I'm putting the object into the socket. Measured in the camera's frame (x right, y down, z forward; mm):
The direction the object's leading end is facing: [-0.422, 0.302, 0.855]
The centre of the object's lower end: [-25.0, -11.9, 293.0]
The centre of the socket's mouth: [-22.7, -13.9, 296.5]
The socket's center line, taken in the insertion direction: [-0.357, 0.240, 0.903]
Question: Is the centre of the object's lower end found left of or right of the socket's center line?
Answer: left

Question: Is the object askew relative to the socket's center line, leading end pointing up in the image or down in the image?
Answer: down

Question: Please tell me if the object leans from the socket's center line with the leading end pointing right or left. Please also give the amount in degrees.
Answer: 4° left

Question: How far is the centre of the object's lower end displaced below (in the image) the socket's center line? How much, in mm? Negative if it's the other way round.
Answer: 2.9
